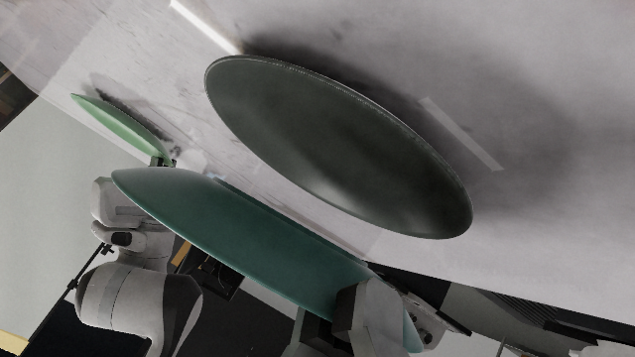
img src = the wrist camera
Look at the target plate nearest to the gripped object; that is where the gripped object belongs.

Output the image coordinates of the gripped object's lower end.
[291, 219]

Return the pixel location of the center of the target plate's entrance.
[328, 164]

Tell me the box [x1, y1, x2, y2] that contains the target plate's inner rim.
[208, 61, 465, 236]

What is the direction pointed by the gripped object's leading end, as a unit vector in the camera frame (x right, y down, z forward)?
[0.49, -0.86, 0.12]

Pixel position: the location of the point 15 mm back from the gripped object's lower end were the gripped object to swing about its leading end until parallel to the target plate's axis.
[277, 243]

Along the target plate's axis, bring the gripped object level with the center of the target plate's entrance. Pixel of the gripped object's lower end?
[330, 155]

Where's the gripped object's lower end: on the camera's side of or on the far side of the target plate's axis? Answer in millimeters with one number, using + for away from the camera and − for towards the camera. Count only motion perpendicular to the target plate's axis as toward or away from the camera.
-16.3

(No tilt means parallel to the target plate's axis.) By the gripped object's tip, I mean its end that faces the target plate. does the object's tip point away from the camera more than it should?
no

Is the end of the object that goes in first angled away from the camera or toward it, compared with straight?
toward
